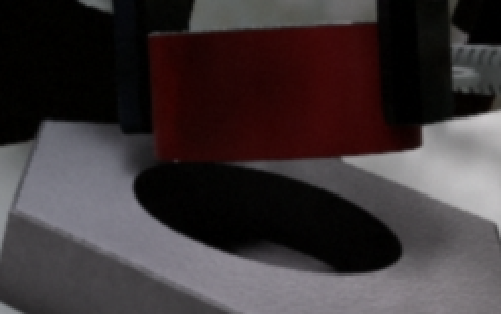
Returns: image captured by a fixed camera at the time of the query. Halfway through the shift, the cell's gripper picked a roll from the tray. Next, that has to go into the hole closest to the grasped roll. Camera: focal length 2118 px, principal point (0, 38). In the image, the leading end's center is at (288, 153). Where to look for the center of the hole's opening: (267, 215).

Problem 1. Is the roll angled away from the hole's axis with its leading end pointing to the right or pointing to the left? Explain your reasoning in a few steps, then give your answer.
Leading end at (288, 153)
20 mm back along its center line: (281, 51)
If it were straight, that would be at (311, 57)
The difference has a component of 30.7 px to the left
At about 5.21 px/mm, that's 30.7 / 5.21 = 5.9 mm
Its top leans asin(5.9 / 20) = 17° that way, so its leading end points to the right
Answer: Right

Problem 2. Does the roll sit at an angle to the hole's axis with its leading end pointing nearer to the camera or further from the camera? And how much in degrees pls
Nearer, 14 degrees

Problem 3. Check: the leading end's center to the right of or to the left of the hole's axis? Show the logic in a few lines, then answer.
Leading end at (288, 153), hole at (267, 215)
Gap along the axis ≈ 13.4 mm
Pushed straight in, it lands at (272, 215)
Its miss has a component of 5.1 px to the right
Scale that way ≈ 5.13 px/mm
Offset = 5.1 / 5.13 = 1.0 mm
Answer: Right

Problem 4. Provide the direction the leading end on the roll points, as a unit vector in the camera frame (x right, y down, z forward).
[0.06, 1.00, -0.01]

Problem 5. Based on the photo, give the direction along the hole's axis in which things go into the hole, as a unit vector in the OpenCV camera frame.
[-0.19, 0.94, 0.28]

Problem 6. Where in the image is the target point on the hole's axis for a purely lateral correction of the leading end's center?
(282, 152)
